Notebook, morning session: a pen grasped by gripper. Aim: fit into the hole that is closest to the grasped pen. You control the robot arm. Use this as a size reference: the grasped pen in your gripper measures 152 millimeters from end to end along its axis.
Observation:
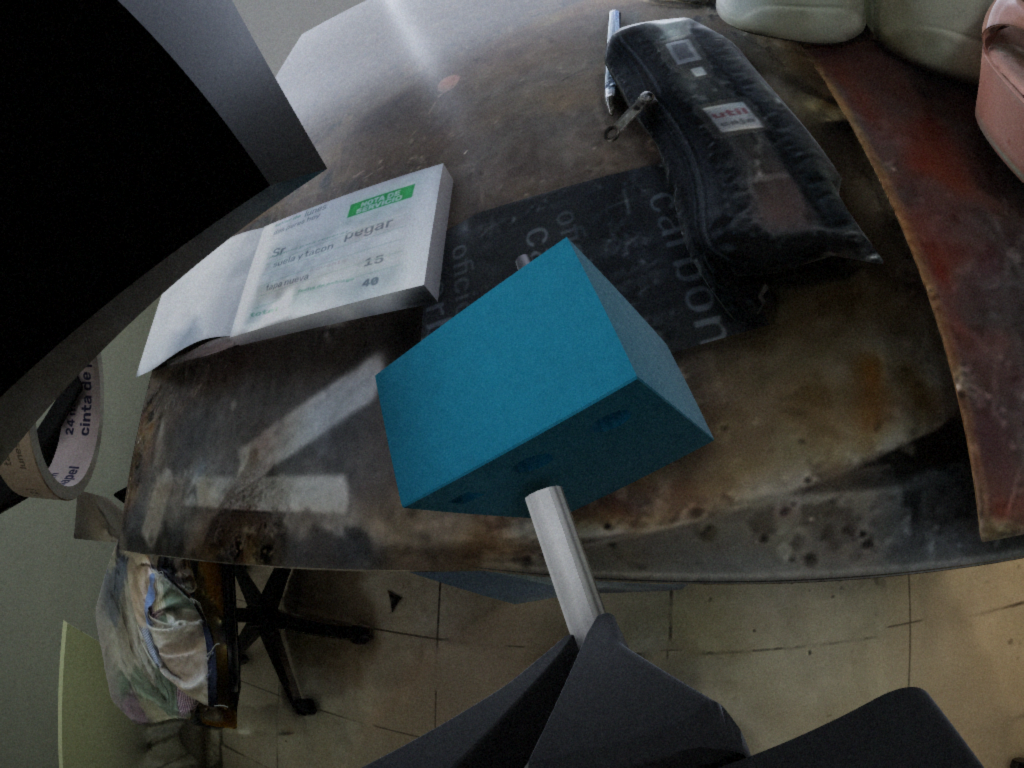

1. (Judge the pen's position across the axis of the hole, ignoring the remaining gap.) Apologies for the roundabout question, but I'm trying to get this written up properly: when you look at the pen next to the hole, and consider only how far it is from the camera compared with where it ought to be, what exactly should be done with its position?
Move it closer to the camera
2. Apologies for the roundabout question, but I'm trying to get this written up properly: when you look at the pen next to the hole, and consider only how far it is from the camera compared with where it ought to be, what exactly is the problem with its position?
It's too far from the camera
